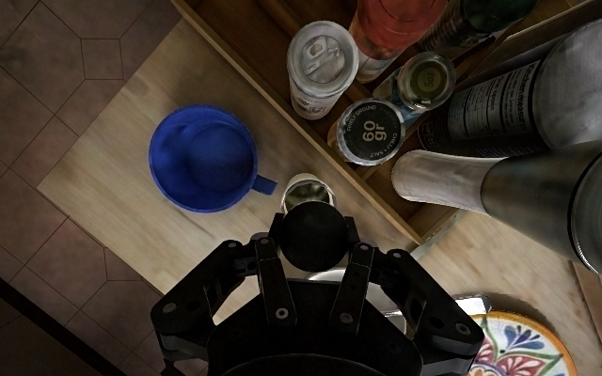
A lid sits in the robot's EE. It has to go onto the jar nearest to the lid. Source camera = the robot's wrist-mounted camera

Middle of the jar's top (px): [309, 209]
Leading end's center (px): [313, 233]
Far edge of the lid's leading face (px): [321, 265]
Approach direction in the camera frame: [-0.02, -0.13, 0.99]
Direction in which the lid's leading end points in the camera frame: [0.04, -0.01, 1.00]

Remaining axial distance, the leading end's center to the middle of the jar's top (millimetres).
Hard to tell when looking along the axis: roughly 0 to 18 mm. A side view would help.
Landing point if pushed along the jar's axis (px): [313, 230]
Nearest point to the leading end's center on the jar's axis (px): [310, 211]

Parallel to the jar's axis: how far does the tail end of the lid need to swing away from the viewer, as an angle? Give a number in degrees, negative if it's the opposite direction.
7.5

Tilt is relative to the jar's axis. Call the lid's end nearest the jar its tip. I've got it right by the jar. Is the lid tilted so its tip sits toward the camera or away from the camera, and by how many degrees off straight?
Tip away from the camera, 7.5°

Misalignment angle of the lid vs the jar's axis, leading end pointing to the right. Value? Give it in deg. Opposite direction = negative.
1.9

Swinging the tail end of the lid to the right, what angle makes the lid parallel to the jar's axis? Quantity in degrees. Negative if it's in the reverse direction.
1.9

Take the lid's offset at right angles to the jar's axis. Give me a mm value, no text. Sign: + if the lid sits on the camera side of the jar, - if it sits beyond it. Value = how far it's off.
-16.9
